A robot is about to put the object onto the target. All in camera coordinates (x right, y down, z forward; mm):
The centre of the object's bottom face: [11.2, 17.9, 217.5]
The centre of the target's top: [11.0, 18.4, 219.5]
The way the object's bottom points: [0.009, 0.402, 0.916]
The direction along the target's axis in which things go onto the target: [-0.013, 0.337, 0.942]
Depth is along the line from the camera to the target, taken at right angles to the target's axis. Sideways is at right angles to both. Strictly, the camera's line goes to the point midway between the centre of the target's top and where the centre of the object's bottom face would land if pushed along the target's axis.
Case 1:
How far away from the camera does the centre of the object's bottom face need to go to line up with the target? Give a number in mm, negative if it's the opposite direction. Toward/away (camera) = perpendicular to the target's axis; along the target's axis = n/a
0.1
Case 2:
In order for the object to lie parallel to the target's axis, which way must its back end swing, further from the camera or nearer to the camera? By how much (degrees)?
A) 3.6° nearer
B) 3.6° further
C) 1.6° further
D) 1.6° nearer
A
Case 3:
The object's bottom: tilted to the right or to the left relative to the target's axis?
right
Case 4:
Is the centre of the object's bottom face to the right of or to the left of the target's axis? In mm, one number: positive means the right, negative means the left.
0.3
